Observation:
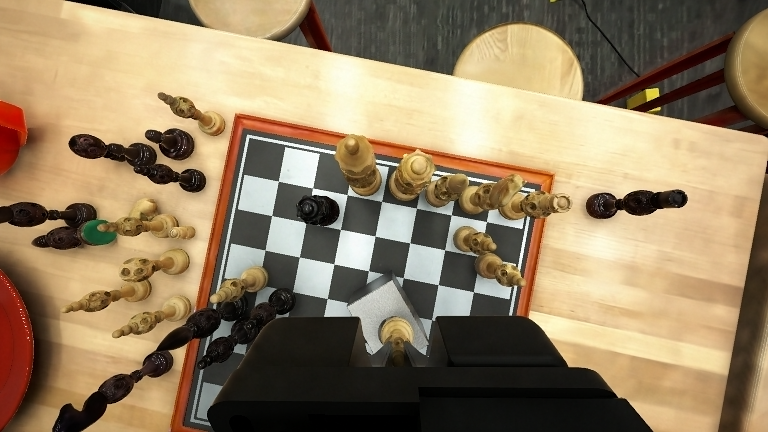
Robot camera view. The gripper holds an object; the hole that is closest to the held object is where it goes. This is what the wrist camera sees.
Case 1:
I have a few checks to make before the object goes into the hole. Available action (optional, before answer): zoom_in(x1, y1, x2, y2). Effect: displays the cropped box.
zoom_in(300, 242, 490, 432)
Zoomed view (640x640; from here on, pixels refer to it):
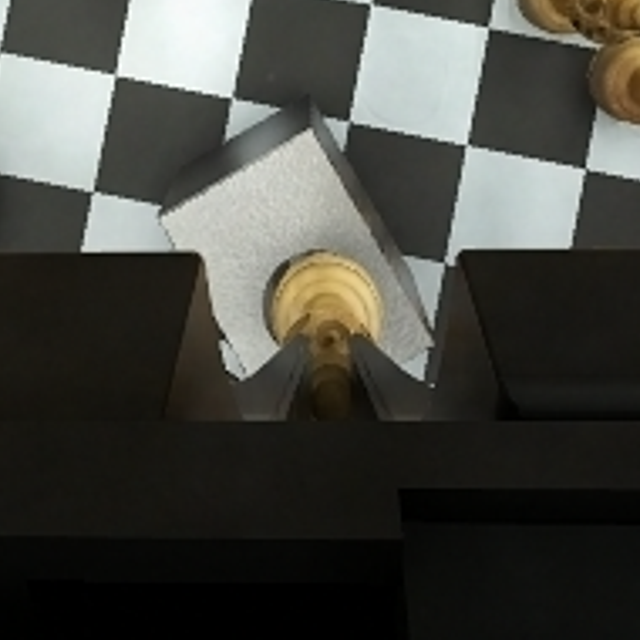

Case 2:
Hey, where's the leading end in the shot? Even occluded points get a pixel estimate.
(326, 312)

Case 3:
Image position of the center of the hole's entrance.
(317, 306)

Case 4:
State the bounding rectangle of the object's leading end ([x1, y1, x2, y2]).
[271, 252, 381, 374]

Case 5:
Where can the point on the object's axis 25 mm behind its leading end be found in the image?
(327, 339)

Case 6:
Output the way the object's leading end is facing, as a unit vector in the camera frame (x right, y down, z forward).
[0.04, 0.25, 0.97]

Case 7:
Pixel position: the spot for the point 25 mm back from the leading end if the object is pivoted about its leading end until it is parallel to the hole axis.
(331, 366)

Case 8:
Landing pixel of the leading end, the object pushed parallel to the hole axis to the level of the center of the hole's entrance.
(324, 291)

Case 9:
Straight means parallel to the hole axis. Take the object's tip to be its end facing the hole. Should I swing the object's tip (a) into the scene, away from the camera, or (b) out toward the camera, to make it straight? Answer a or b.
b

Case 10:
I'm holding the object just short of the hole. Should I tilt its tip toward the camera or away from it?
Toward the camera.

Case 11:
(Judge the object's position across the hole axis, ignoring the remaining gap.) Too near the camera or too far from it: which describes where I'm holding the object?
Too near the camera.

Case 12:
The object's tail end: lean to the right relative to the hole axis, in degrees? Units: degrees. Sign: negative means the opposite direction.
-1

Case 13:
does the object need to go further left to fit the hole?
yes

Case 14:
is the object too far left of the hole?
no
